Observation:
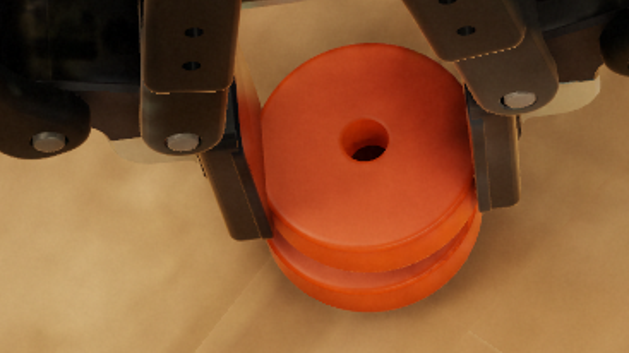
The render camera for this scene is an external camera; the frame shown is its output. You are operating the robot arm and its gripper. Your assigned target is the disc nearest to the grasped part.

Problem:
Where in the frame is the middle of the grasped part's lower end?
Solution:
[371, 170]

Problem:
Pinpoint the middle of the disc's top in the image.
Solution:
[366, 187]

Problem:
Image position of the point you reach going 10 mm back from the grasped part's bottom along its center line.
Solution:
[365, 144]

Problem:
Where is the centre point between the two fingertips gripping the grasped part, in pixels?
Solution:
[371, 167]

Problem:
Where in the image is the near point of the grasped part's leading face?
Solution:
[399, 271]

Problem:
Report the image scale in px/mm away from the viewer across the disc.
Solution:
5.7

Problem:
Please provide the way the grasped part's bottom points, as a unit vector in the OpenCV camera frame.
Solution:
[0.11, 0.40, 0.91]

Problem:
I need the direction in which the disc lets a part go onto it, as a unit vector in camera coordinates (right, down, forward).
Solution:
[0.12, 0.38, 0.92]

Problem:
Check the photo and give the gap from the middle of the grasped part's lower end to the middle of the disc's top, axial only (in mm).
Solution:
2.5

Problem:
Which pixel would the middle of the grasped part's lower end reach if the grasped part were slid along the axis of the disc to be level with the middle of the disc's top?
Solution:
[373, 176]

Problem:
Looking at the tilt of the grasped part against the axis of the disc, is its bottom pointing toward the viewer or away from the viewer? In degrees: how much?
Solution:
1 degree toward

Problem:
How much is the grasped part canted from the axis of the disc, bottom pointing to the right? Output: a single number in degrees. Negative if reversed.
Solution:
-1

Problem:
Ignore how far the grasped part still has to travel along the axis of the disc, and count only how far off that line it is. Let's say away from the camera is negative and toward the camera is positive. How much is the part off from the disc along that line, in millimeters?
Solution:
-1.6 mm

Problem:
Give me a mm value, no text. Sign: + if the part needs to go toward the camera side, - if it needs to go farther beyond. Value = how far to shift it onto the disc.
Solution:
1.6
